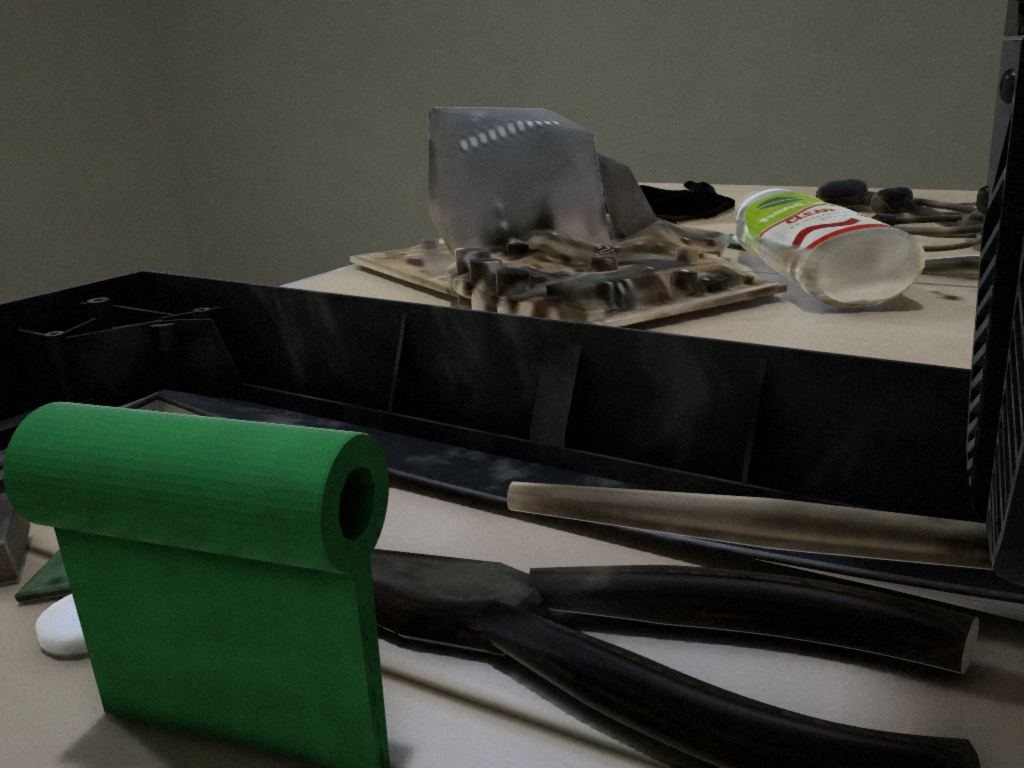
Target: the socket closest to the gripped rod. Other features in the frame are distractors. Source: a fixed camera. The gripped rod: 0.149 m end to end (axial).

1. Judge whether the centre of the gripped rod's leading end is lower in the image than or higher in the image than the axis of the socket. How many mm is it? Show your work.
Leading end at x=511, y=495, socket at x=357, y=502
Gap along the axis ≈ 25.7 mm
Pushed straight in, it lands at x=356, y=477
Its miss has a component of 25.5 px toward the top of the picture
Scale that way ≈ 6.47 px/mm
Offset = 25.5 / 6.47 = 3.9 mm
Answer: higher, 3.9 mm
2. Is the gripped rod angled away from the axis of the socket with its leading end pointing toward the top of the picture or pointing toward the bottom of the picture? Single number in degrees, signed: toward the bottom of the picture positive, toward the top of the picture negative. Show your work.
Leading end at x=511, y=495
50 mm back along its center line: x=879, y=534
If it were straight, that would be at x=878, y=540
The difference has a component of 5.2 px toward the top of the picture
At about 7.9 px/mm, that's 5.2 / 7.9 = 0.7 mm
Its rear end leans asin(0.7 / 50) = 1° that way, so its leading end points toward the bottom of the picture
Answer: 1
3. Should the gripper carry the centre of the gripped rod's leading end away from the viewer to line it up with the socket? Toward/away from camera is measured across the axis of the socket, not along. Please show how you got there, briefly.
Leading end at x=511, y=495, socket at x=357, y=502
Gap along the axis ≈ 25.7 mm
Pushed straight in, it lands at x=356, y=477
Its miss has a component of 4.6 px toward the viewer
Scale that way ≈ 3.04 px/mm
Offset = 4.6 / 3.04 = 1.5 mm
Answer: yes
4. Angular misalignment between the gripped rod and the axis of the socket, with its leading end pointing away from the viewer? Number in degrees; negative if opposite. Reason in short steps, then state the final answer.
If it were straight, the gripped rod would be seen about 72° from end-on
It's seen about 70° from end-on
Its rear end leans 72 - 70 = 2° toward the viewer, so its leading end points away from the viewer
Answer: 2
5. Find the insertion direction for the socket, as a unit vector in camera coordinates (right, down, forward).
[-0.94, -0.07, 0.33]
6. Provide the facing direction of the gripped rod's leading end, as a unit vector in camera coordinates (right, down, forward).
[-0.93, -0.06, 0.36]
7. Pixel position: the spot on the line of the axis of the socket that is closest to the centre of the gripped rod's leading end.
x=511, y=523
